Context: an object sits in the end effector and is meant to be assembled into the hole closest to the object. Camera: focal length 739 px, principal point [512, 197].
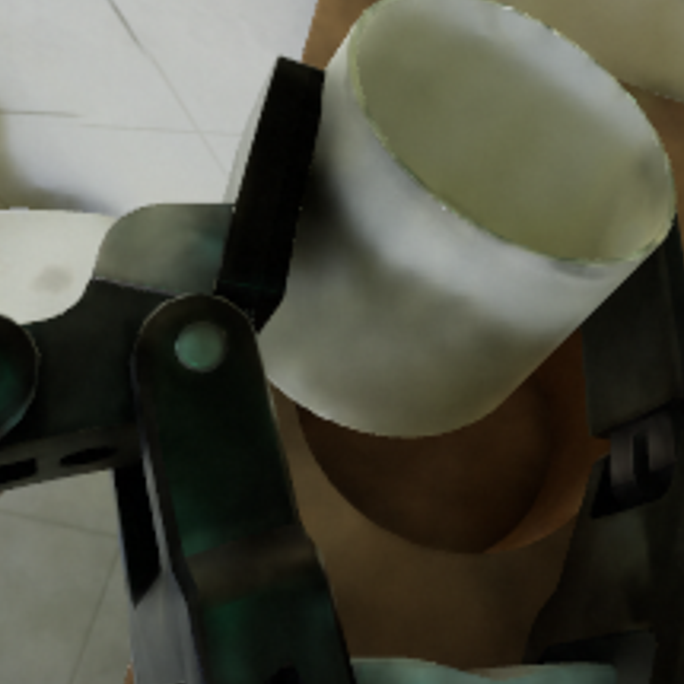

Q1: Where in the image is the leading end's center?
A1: [384, 291]
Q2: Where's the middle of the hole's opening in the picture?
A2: [468, 380]
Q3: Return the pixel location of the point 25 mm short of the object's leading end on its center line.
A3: [442, 222]
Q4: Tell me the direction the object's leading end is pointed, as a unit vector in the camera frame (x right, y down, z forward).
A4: [-0.50, 0.55, 0.67]
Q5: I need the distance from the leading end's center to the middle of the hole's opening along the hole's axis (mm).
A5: 7 mm
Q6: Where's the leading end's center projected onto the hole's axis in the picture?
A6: [481, 370]
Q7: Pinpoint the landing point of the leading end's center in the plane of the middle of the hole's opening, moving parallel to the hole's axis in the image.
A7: [375, 304]
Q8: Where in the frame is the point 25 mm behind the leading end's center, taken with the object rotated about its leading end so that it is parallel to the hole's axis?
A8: [425, 234]
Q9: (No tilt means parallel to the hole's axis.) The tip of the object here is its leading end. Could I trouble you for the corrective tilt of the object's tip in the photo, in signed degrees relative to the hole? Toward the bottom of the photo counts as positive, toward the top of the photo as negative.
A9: -7°
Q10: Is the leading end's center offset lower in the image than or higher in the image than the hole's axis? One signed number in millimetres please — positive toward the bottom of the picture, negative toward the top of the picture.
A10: -13
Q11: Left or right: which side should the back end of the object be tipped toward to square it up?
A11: Left
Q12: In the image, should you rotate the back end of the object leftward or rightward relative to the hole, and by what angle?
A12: Leftward, 7°
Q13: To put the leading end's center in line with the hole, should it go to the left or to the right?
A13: Right
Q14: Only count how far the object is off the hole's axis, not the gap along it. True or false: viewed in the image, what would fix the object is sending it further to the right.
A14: True
